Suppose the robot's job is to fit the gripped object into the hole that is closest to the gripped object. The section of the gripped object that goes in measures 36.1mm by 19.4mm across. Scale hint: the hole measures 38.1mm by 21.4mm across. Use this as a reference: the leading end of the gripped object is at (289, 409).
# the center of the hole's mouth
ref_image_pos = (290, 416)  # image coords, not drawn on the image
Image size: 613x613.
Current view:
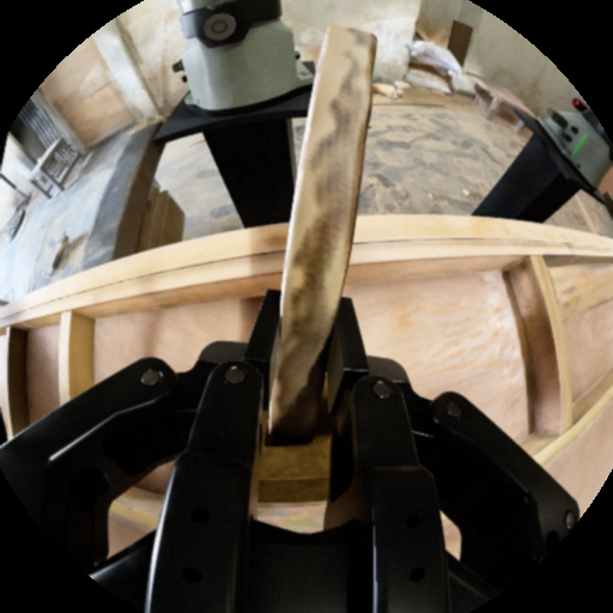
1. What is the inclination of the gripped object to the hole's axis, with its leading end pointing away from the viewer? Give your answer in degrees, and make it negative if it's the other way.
5
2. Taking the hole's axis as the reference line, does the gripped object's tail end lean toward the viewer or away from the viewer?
toward
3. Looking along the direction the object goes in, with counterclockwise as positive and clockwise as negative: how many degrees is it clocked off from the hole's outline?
4°
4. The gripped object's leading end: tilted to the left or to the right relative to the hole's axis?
left
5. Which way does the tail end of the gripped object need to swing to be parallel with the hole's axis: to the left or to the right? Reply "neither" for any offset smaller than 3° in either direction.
left
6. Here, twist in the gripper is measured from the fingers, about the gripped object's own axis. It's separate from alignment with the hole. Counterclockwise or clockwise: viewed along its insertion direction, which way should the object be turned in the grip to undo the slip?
It should be turned clockwise in the grip.
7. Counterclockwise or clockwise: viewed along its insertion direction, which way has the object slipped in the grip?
It has slipped counterclockwise in the grip.
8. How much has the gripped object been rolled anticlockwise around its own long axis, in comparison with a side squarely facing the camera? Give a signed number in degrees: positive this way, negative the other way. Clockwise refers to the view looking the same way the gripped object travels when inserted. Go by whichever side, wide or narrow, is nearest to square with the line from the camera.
7
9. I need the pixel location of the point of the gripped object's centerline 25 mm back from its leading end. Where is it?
(296, 365)
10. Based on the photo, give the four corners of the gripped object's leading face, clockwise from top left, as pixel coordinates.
(271, 385), (307, 388), (314, 438), (267, 435)
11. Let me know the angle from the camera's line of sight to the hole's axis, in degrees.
49
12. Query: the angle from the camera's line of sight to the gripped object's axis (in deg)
48
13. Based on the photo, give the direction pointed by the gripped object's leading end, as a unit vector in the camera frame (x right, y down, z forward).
[-0.14, 0.94, 0.30]
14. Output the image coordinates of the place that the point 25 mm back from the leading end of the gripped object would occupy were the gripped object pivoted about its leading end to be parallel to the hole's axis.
(280, 364)
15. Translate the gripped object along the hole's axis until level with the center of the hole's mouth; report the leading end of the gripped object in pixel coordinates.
(291, 414)
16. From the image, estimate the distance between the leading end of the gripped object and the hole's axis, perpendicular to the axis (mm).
2
